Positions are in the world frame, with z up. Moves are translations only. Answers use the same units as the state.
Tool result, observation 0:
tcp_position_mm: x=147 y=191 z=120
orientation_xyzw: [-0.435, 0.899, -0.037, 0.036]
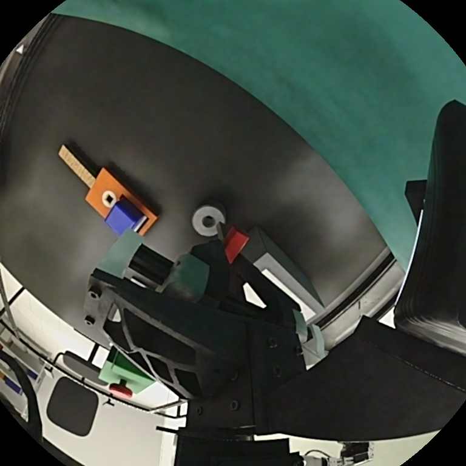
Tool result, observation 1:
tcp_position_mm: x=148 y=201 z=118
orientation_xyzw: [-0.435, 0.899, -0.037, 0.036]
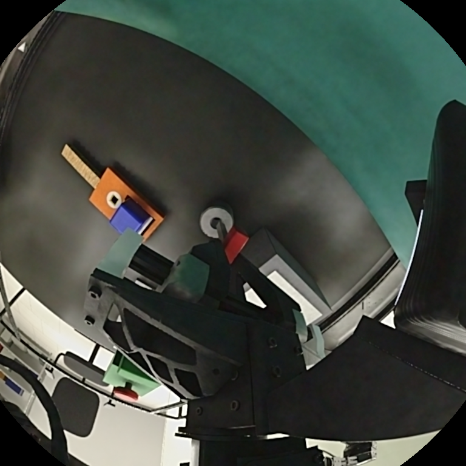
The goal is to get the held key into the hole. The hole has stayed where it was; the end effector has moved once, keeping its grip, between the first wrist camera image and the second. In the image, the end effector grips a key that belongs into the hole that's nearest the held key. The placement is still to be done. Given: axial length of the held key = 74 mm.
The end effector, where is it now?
x=148 y=201 z=118
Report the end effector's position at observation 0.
x=147 y=191 z=120
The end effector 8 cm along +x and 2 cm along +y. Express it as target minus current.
x=80 y=20 z=0
